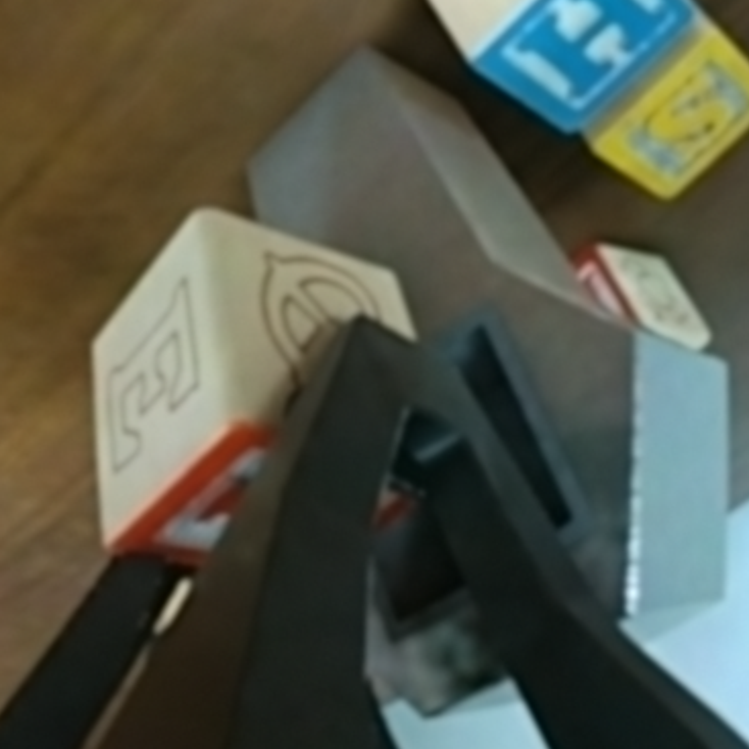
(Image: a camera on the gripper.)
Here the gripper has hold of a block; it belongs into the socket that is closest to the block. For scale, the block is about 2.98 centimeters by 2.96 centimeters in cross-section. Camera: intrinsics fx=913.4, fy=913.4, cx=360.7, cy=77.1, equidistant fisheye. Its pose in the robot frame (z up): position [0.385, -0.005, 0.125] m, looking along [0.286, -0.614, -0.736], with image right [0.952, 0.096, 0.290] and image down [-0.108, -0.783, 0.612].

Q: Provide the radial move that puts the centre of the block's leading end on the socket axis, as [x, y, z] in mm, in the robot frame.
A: [0.6, 0.8, 6.5]

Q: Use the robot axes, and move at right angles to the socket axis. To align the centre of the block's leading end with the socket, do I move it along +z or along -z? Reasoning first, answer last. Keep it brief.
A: Move down in the image ≈ 4.5 mm, along [-0.38, -0.49, 0.79]
Move farther from the camera ≈ -4.8 mm, along [-0.48, -0.62, -0.62]
z: 4.5 × 0.79 + -4.8 × -0.62 = 6.5 mm
Answer: +z

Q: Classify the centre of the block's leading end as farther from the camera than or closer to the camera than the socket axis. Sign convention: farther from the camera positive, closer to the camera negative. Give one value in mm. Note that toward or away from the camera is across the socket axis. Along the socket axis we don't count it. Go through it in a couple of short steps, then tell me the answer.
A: Leading end at (357, 428), socket at (441, 476)
Gap along the axis ≈ 12.3 mm
Pushed straight in, it lands at (419, 440)
Its miss has a component of 27.1 px farther from the camera
Scale that way ≈ 5.64 px/mm
Offset = 27.1 / 5.64 = 4.8 mm
Answer: +4.8

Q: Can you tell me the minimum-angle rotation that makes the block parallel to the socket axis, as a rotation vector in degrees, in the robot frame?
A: [3, 4, -6]

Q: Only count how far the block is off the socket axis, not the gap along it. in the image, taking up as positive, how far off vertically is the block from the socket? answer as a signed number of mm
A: +4.5 mm

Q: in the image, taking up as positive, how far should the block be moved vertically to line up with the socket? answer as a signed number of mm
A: -4.5 mm

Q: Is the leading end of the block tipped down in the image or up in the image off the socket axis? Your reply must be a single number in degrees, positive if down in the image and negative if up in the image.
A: +1

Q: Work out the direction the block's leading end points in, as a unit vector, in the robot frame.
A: [0.84, -0.53, 0.09]

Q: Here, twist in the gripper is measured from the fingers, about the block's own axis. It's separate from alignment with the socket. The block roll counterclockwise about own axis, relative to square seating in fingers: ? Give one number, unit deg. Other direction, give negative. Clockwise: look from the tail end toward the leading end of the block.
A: +1

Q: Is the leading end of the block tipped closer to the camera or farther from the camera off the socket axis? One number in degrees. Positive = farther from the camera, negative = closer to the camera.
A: -8

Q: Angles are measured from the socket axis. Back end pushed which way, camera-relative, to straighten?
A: Toward the camera.

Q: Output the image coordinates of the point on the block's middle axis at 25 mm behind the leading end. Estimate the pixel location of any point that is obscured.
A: (184, 388)

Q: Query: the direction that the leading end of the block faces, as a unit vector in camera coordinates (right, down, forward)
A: [0.78, 0.38, 0.50]

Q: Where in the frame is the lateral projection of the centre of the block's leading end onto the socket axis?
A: (377, 467)

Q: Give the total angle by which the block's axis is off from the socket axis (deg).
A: 8 deg
